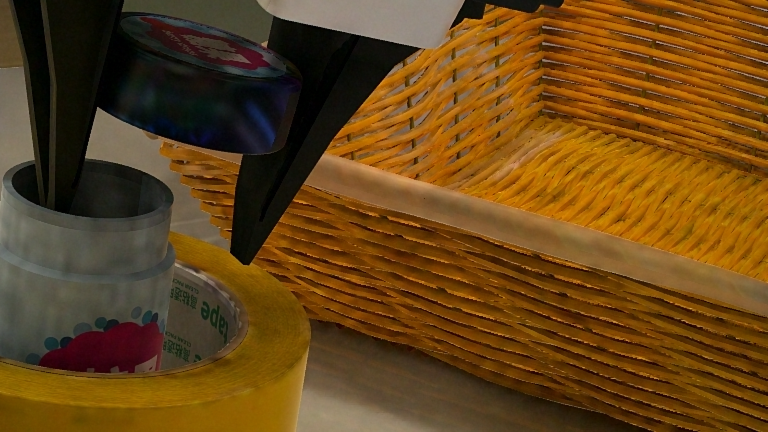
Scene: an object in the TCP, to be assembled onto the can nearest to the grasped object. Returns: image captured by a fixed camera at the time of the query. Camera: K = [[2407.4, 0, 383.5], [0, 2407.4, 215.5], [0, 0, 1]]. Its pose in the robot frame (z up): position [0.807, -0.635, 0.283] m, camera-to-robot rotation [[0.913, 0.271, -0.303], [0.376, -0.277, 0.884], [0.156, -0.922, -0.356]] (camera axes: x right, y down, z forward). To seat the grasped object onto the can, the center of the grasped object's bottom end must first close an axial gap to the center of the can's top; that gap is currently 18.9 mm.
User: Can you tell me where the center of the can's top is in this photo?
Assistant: [88, 188]

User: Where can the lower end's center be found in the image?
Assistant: [183, 115]

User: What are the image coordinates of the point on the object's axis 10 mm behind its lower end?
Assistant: [195, 75]

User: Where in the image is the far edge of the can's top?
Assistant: [93, 158]

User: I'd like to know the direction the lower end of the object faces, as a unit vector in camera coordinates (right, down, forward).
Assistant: [-0.29, 0.92, 0.27]

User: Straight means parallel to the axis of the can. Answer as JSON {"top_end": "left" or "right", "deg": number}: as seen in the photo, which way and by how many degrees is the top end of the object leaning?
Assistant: {"top_end": "right", "deg": 8}

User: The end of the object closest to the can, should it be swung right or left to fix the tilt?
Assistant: It should be swung right.

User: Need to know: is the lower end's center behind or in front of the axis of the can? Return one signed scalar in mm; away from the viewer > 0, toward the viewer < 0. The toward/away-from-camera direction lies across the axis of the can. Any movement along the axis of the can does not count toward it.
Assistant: 6.0

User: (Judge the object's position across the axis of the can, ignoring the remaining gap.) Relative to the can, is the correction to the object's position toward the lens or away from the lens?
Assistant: Toward the lens

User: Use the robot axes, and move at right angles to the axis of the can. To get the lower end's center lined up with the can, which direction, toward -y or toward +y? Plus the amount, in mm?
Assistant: 13.9 mm -y

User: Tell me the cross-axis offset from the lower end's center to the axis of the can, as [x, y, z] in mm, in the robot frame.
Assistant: [-15.2, -13.9, 0.0]

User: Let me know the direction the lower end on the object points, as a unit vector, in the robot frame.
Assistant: [-0.10, -0.13, -0.99]

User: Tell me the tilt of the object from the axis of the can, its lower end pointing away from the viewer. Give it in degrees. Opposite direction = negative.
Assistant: -4

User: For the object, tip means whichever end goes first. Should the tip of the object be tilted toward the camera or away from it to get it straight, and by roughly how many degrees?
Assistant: Away from the camera, 4°

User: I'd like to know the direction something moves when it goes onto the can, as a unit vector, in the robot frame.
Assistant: [0.00, 0.00, -1.00]
